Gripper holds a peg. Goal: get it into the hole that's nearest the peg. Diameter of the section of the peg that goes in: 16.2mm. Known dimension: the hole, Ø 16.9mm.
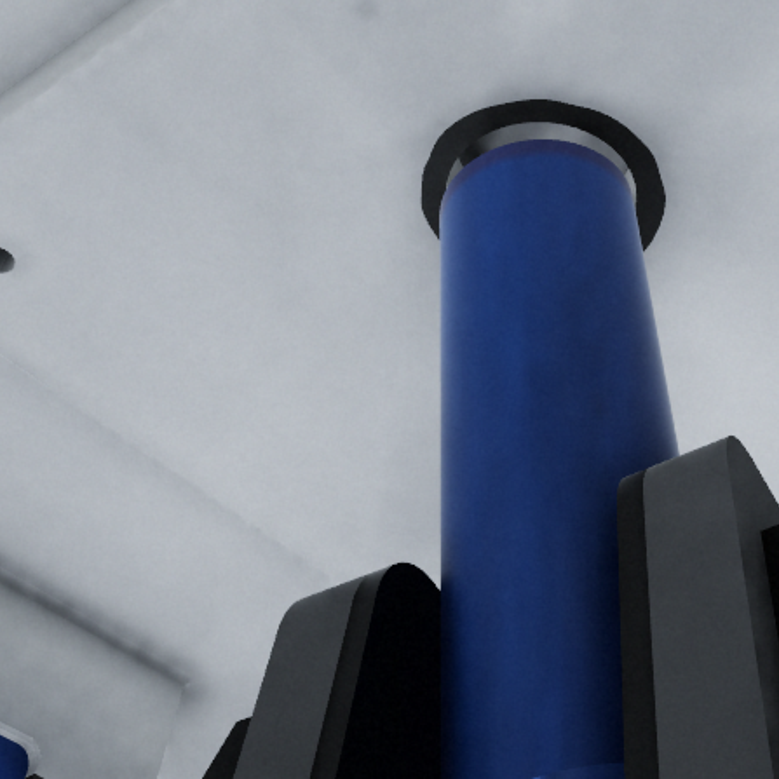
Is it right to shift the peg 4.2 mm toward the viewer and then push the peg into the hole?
No. That move goes the wrong way. Tilt the peg's back end 7 degrees to the left, pivoting on its leading end. Move the peg 4.2 mm away from the viewer. Then guide it straight in.
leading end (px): (537,209)
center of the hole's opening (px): (541,198)
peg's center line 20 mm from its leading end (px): (555,399)
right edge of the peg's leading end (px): (632,208)
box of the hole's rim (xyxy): [446, 122, 635, 267]
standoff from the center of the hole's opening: 6.4 mm
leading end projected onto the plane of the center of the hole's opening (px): (540,161)
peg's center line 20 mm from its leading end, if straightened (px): (523,394)
